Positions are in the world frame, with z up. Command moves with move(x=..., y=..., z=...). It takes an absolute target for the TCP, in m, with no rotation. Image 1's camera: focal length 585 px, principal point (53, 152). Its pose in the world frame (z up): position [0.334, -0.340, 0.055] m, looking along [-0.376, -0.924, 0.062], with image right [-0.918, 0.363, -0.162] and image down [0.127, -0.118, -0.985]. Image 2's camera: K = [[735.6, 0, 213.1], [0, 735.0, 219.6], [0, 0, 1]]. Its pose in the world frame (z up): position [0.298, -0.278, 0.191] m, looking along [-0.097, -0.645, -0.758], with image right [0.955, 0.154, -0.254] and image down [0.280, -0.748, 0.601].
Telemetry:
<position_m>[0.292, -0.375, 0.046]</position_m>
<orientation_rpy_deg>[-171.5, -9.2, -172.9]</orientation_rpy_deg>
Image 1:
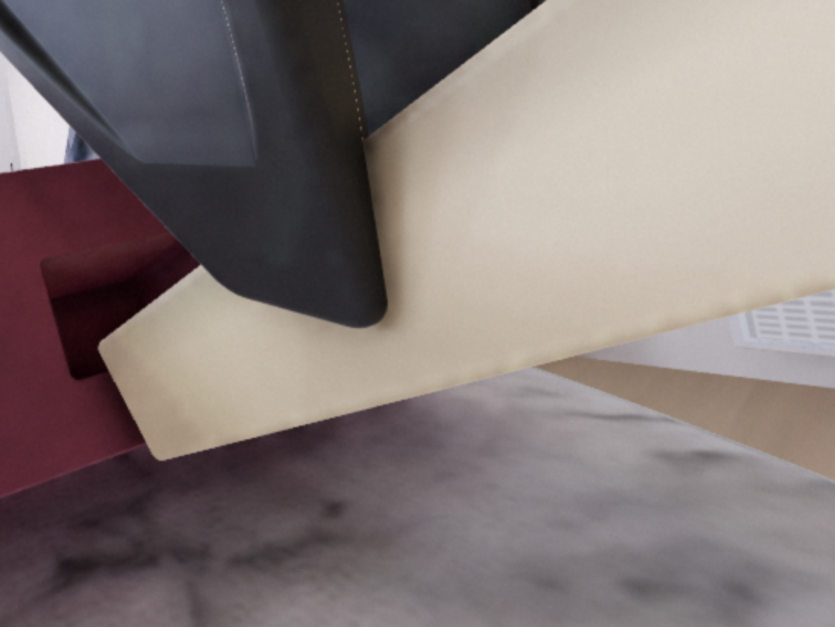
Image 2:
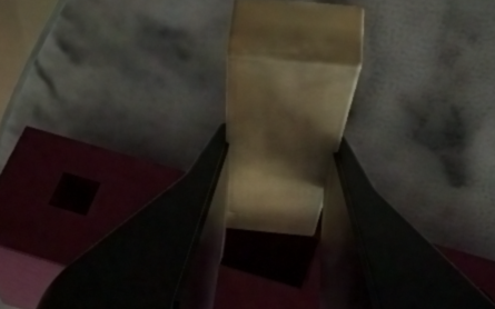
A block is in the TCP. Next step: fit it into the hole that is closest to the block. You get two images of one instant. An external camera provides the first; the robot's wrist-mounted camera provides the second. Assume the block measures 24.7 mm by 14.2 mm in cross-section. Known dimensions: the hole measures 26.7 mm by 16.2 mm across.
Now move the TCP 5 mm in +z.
move(x=0.292, y=-0.375, z=0.051)
